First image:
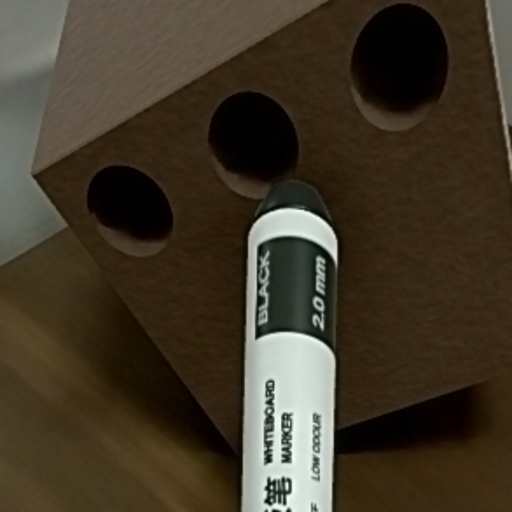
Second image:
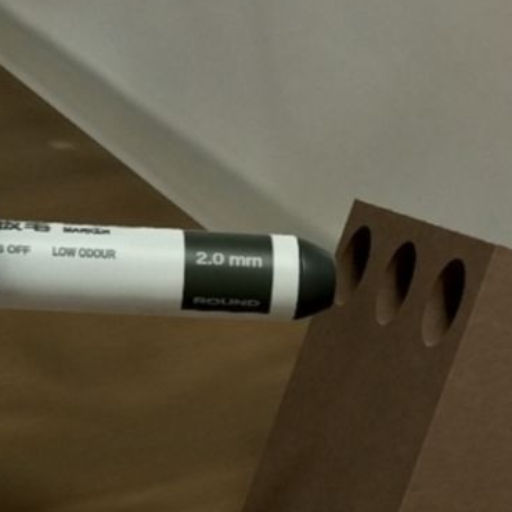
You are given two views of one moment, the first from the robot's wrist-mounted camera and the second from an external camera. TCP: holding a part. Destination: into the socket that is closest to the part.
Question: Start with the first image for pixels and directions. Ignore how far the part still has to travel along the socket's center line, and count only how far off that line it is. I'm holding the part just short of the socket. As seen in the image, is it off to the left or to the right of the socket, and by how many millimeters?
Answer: To the right, 8.1 mm
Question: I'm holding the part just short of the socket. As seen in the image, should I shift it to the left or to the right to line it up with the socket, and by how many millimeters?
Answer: To the left, 8.1 mm
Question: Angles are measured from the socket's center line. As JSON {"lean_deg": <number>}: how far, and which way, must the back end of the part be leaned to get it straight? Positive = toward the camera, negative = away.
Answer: {"lean_deg": 19}
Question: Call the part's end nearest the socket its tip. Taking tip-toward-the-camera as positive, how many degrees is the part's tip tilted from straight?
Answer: 19 degrees
